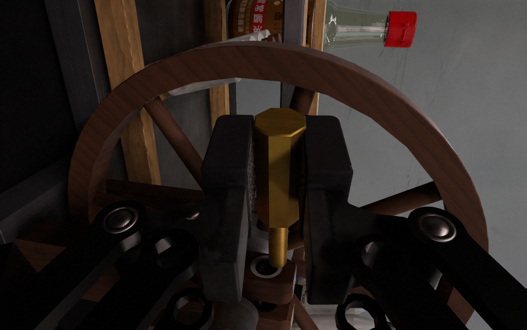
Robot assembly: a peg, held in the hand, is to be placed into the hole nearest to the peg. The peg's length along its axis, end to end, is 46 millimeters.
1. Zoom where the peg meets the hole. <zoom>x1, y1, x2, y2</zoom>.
<zoom>210, 150, 370, 310</zoom>
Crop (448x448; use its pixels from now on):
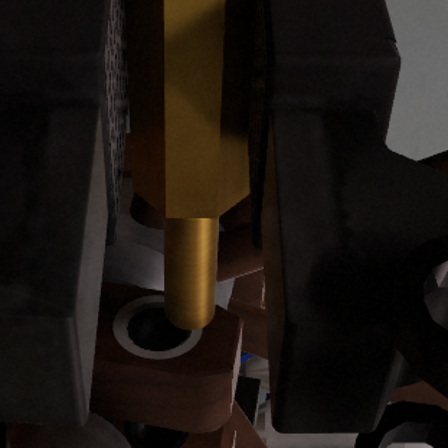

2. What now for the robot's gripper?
Swing the peg's back end 13° to the far side, pivoting on its leading end. Move the peg 3 mm left. Then slide it straight in.
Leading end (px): [189, 313]
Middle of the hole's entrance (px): [157, 326]
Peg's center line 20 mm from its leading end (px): [191, 175]
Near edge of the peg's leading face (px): [190, 335]
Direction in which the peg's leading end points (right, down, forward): [0.02, 0.77, 0.64]
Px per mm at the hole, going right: 10.0
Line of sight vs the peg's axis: 35°
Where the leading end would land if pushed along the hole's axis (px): [189, 328]
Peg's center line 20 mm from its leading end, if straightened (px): [188, 141]
